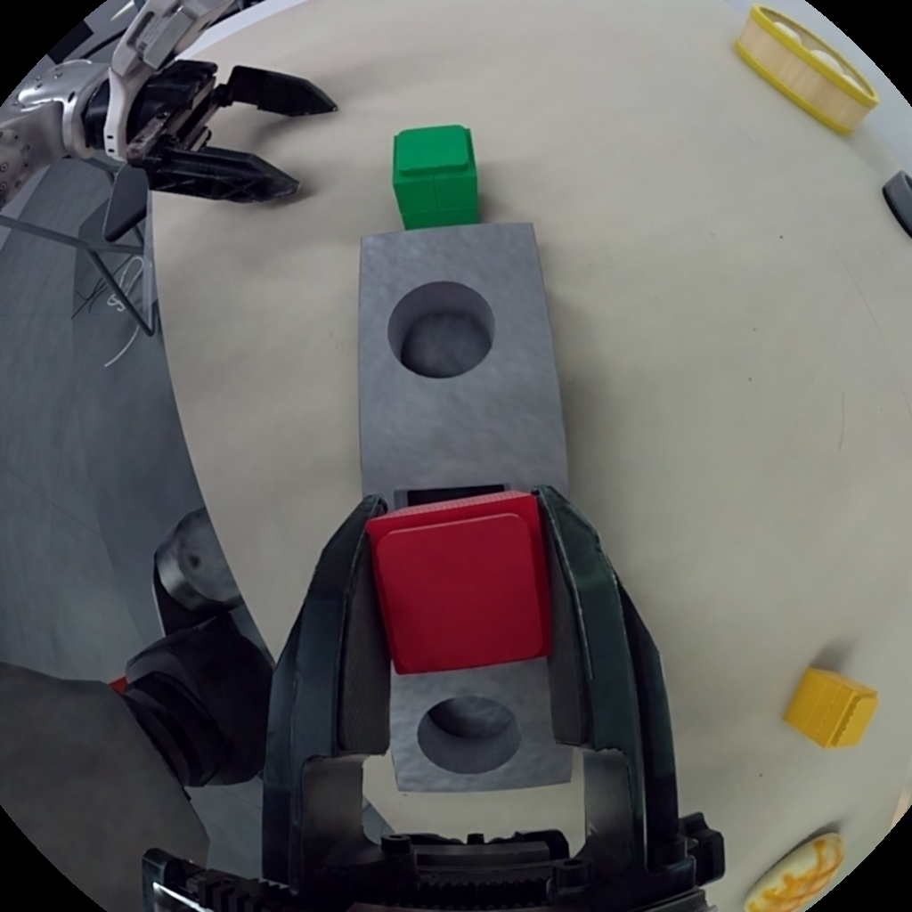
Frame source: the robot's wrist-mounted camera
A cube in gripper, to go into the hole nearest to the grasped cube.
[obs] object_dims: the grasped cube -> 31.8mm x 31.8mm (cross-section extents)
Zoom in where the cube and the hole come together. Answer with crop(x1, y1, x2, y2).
crop(340, 440, 570, 670)
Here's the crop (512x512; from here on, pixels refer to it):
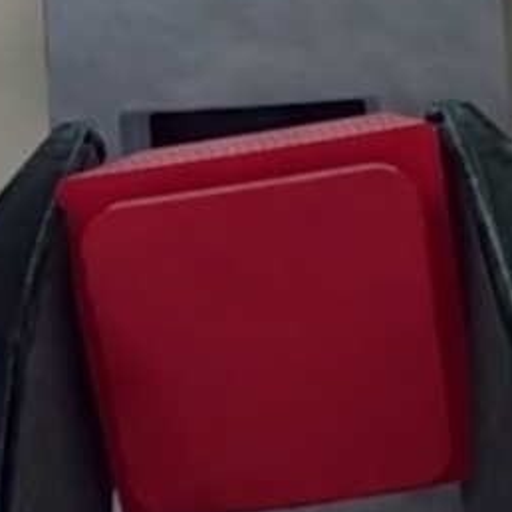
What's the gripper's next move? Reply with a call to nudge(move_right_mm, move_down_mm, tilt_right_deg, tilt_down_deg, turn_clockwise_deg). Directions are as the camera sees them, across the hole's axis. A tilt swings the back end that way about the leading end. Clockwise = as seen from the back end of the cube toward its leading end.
nudge(-3.7, -2.7, 1, -2, 5)
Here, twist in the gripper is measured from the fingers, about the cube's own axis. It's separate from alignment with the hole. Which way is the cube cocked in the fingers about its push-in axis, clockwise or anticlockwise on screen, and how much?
anticlockwise, 6.1°
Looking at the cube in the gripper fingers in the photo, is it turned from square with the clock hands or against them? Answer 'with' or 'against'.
against
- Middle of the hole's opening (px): (256, 233)
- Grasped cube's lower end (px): (284, 257)
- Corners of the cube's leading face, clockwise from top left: (139, 151), (390, 111), (427, 355), (182, 391)
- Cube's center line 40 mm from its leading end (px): (271, 347)
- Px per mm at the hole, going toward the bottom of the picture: 7.7
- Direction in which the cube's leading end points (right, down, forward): [0.06, 0.07, 1.00]
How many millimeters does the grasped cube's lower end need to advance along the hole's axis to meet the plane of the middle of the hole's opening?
Unclear when looking along the axis: roughly 0 to 9 mm. A side view would settle it.
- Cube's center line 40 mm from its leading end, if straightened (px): (276, 332)
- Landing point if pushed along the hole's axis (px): (285, 254)
